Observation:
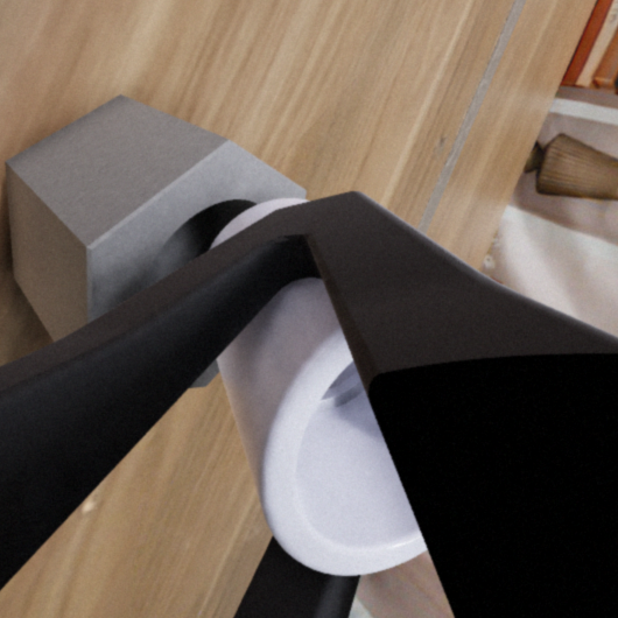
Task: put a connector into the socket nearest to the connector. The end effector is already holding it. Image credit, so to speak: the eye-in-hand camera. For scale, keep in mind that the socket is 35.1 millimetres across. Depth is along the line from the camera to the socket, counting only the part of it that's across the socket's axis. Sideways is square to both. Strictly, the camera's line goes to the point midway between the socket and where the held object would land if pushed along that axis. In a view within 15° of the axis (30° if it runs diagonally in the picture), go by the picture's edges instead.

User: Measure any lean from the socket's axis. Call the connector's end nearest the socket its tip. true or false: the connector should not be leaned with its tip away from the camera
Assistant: true
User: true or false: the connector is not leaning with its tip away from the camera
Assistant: false
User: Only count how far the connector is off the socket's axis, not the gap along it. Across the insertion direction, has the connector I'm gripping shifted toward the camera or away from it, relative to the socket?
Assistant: It has shifted away from the camera.
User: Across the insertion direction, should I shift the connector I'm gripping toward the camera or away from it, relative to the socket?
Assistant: I should shift it toward the camera.
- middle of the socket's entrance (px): (217, 278)
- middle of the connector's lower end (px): (280, 276)
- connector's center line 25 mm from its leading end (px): (337, 346)
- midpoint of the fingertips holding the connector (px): (357, 305)
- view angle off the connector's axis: 31°
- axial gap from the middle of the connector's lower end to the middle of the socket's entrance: 10.9 mm
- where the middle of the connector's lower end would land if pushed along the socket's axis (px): (245, 252)
